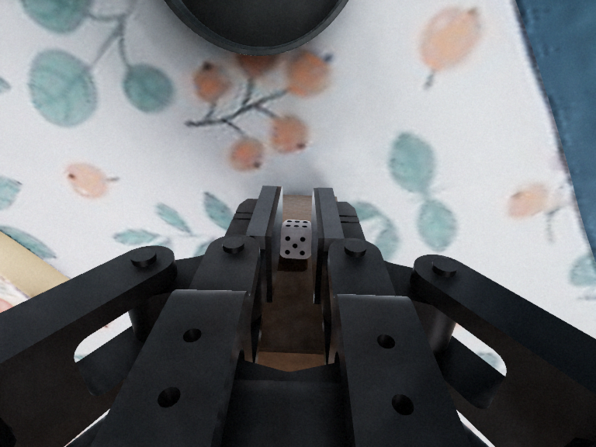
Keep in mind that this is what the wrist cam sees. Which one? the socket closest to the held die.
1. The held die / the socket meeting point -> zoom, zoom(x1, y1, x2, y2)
zoom(250, 210, 350, 310)
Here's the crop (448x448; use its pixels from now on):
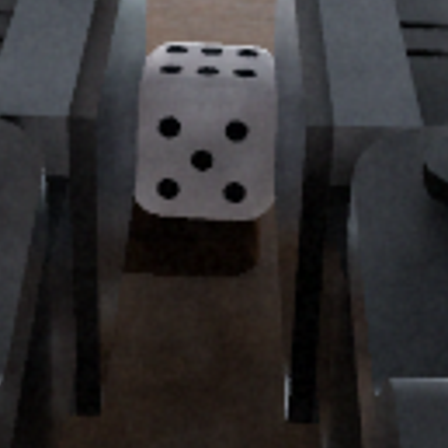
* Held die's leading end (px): x=206, y=196
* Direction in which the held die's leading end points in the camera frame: [-0.03, 0.93, 0.36]
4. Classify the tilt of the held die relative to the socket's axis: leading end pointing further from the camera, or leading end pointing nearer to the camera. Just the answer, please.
Nearer
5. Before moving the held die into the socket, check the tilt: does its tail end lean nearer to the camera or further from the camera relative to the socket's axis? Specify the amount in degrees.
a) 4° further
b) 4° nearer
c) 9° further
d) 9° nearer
c
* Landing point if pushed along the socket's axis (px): x=205, y=222
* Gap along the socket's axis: 2.8 mm
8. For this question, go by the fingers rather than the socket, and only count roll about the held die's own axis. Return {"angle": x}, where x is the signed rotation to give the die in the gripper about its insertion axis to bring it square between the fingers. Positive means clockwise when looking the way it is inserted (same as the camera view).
{"angle": -4}
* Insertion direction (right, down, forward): [-0.03, 0.87, 0.50]
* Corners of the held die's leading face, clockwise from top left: x=147, y=163, x=276, y=170, x=271, y=232, x=130, y=223
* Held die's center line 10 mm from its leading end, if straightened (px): x=209, y=94
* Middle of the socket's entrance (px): x=176, y=222
